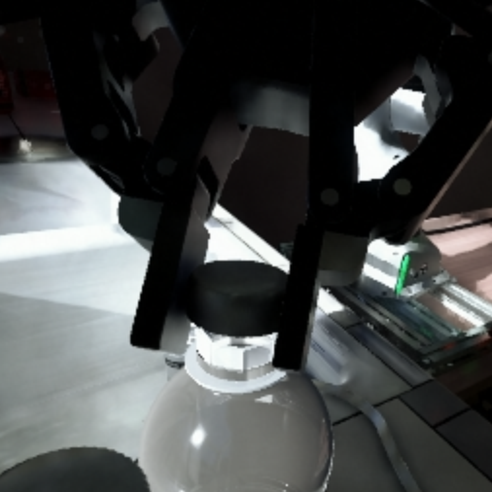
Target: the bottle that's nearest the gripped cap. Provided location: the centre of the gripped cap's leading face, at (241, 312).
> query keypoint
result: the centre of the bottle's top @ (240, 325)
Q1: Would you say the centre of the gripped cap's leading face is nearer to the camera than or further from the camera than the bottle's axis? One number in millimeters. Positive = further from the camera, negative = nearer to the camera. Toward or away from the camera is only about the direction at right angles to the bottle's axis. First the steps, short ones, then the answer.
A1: Lower end at (241, 312), bottle at (240, 325)
Gap along the axis ≈ 4.0 mm
Pushed straight on, it lands at (241, 324)
Its miss has a component of 1.1 px further from the camera
Scale that way ≈ 1.87 px/mm
Offset = 1.1 / 1.87 = 0.6 mm
Final answer: 0.6

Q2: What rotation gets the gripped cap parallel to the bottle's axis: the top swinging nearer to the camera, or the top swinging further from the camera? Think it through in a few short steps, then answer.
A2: Lower end at (241, 312)
10 mm back along its center line: (242, 281)
If it were straight, that would be at (240, 282)
The difference has a component of 1.5 px further from the camera
At about 1.7 px/mm, that's 1.5 / 1.7 = 0.9 mm
Its top leans asin(0.9 / 10) = 5° that way, so its lower end points nearer to the camera
Final answer: nearer
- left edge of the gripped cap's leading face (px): (185, 310)
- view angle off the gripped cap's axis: 63 deg
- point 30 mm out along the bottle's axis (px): (239, 229)
